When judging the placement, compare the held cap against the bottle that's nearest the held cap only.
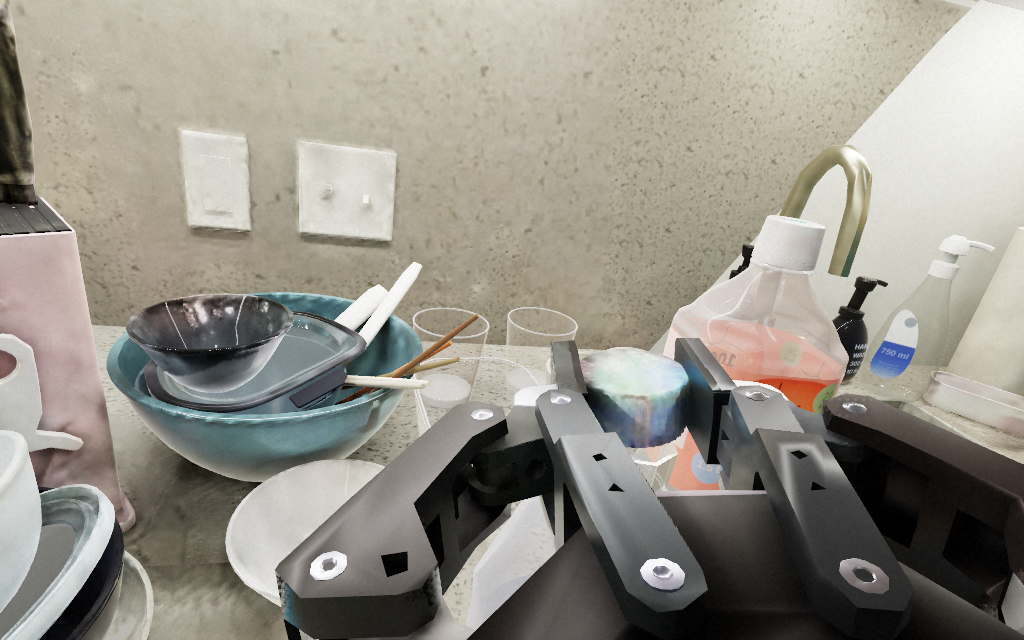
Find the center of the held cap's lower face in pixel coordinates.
(628, 417)
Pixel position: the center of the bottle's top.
(631, 436)
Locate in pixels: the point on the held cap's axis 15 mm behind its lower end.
(631, 372)
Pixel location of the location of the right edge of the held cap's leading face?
(686, 426)
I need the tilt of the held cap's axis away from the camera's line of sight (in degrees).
59.7°
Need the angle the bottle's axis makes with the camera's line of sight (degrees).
59.1°
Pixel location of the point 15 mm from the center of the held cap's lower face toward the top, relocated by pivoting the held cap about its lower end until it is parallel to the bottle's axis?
(639, 374)
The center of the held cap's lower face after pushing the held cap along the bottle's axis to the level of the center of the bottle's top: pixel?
(624, 432)
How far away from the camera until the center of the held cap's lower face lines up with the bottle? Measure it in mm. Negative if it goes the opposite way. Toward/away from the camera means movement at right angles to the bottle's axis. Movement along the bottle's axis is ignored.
-1.4
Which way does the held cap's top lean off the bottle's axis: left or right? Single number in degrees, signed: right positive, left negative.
-9.5
